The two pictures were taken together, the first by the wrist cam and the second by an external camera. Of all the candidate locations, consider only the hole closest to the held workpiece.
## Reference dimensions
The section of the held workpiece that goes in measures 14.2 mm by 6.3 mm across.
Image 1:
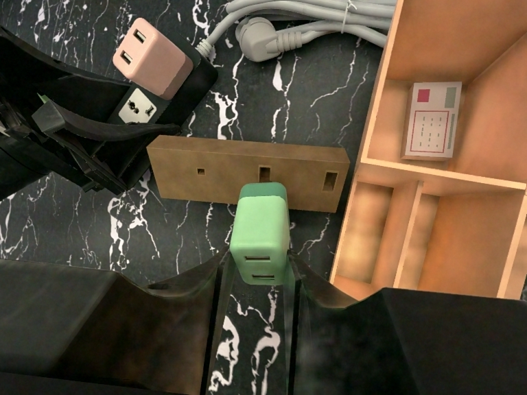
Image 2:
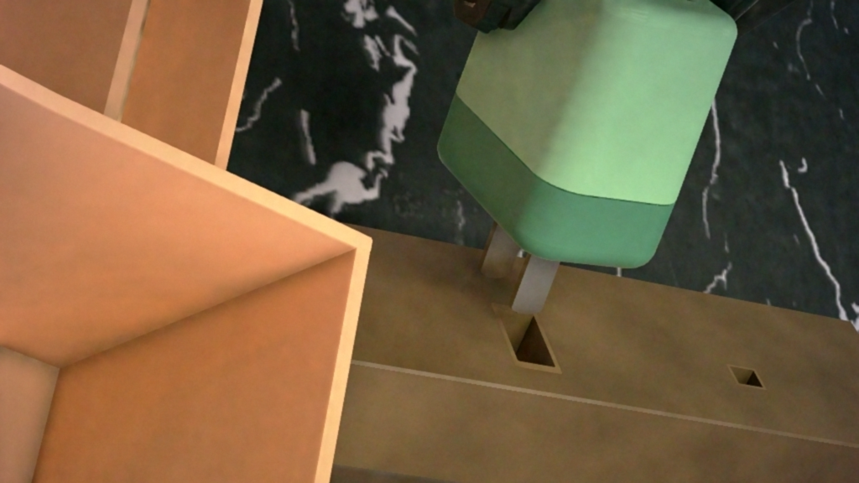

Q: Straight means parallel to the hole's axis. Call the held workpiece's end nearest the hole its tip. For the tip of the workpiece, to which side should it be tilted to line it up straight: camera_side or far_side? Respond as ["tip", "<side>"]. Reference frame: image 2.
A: ["tip", "far_side"]
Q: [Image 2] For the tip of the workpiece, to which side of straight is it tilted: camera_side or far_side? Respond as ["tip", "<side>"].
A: ["tip", "camera_side"]
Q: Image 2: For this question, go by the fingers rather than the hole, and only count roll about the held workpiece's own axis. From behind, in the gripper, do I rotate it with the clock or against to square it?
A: with
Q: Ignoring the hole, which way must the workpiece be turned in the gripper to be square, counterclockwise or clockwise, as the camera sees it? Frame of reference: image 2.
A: It must be turned clockwise in the gripper.
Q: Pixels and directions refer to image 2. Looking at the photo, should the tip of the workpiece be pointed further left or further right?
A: It should be pointed further left.
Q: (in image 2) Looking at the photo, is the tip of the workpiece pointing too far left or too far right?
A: It's pointing too far right.
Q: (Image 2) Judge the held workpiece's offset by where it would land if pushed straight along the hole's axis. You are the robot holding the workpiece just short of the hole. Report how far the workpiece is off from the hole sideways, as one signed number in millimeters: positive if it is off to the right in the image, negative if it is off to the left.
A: -6.1 mm
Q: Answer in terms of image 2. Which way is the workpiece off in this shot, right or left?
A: It's off to the left.
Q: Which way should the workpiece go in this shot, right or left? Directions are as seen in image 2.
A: It should go right.
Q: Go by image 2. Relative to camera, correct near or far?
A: Near
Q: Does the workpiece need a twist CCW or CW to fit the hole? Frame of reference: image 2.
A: It needs a 10° twist CW.
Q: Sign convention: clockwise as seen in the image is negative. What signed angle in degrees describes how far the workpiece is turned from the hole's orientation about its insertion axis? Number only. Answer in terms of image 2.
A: 10
